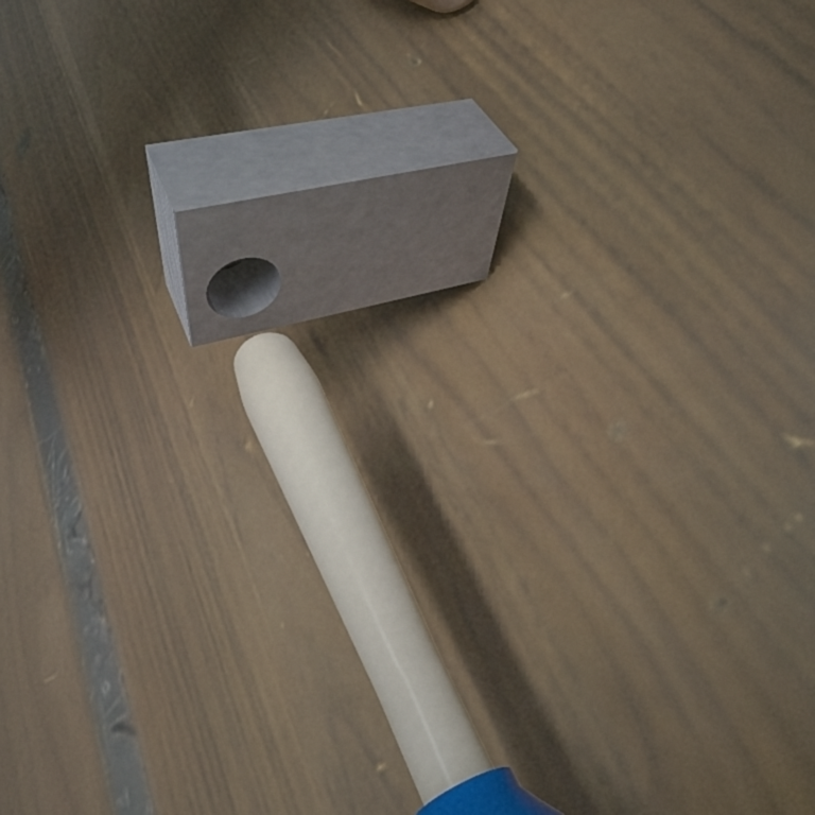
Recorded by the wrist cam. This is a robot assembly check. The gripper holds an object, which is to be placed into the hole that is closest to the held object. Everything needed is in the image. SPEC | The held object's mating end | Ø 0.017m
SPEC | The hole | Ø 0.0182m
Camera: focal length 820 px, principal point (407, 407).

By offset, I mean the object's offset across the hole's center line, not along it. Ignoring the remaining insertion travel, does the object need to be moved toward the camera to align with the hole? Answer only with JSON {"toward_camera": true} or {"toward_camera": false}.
{"toward_camera": true}
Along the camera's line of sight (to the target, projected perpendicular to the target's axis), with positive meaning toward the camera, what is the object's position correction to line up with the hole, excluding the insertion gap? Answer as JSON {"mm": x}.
{"mm": 2.6}
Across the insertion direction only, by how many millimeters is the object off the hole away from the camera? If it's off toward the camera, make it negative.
+2.6 mm
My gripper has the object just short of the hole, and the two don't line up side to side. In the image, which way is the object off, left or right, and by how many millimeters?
Left, 2.4 mm
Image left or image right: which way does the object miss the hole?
Image left
